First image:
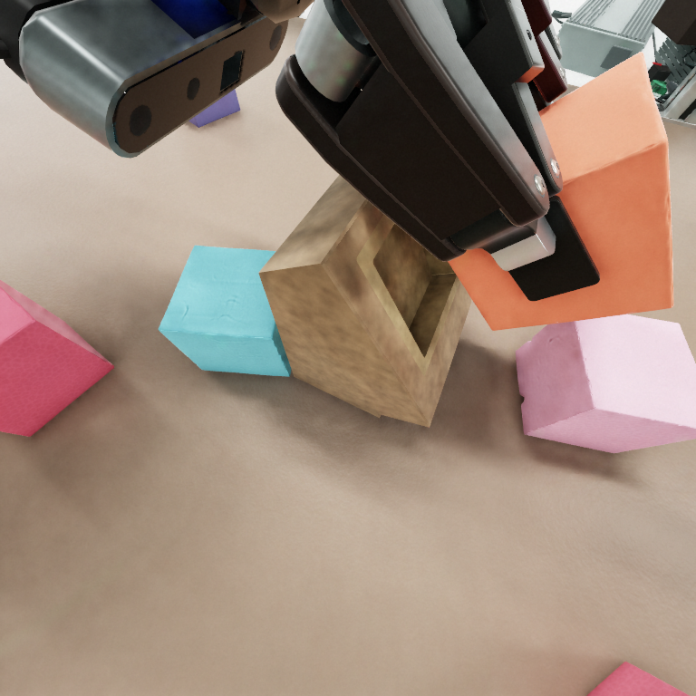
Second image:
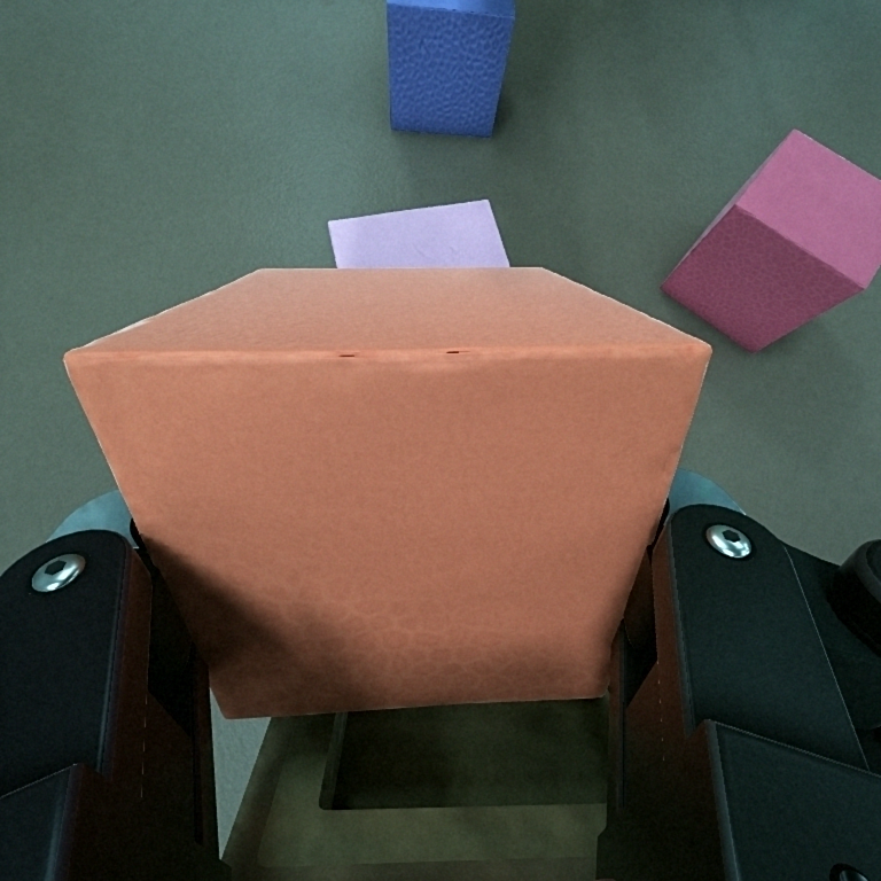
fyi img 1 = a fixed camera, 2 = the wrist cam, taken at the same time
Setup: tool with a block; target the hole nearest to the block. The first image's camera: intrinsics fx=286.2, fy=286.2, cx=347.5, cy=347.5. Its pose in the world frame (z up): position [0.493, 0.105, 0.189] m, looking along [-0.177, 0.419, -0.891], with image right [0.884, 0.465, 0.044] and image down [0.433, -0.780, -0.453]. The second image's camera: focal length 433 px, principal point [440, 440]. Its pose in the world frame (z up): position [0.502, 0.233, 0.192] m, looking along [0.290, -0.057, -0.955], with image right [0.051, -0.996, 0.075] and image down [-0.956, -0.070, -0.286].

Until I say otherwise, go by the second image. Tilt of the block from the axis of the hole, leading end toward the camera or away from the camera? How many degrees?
Away, 12°

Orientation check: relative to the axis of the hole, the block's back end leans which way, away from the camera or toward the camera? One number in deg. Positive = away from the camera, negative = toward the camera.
-12

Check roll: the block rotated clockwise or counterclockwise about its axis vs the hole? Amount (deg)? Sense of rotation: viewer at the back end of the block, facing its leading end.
Counterclockwise, 1°

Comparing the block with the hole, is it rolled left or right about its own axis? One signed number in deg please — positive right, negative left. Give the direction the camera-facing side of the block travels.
1

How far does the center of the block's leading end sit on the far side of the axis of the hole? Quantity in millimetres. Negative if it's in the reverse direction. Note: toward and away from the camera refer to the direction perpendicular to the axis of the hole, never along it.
1.3

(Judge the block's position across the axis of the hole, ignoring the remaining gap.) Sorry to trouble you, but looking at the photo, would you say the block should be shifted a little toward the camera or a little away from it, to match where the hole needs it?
toward

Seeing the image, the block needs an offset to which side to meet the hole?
The right

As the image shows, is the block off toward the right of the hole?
No

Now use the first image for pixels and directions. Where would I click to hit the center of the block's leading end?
[476, 246]

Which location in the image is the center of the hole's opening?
[425, 269]

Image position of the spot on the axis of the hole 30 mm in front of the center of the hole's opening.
[492, 262]

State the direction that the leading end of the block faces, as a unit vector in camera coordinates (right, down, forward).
[-0.68, 0.09, 0.72]

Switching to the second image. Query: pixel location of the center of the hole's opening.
[492, 652]

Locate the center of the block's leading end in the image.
[416, 571]

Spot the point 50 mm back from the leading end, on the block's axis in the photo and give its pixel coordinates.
[409, 355]

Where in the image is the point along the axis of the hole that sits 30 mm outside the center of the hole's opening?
[504, 537]

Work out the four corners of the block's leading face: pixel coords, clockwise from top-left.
[304, 495], [523, 487], [606, 700], [222, 724]

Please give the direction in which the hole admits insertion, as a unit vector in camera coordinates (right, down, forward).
[-0.05, 0.95, 0.29]

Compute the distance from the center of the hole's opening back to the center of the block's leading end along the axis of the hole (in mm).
19.0 mm

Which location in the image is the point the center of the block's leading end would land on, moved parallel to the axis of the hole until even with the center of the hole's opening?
[414, 640]

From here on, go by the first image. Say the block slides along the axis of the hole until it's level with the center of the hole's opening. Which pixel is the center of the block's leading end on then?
[438, 251]

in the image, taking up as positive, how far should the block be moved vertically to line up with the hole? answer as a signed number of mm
-7.9 mm

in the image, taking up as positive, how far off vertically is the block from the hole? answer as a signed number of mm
+7.9 mm

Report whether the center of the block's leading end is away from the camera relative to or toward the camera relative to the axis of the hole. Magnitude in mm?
Away, 16.7 mm

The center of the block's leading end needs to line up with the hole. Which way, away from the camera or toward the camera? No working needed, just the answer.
Toward
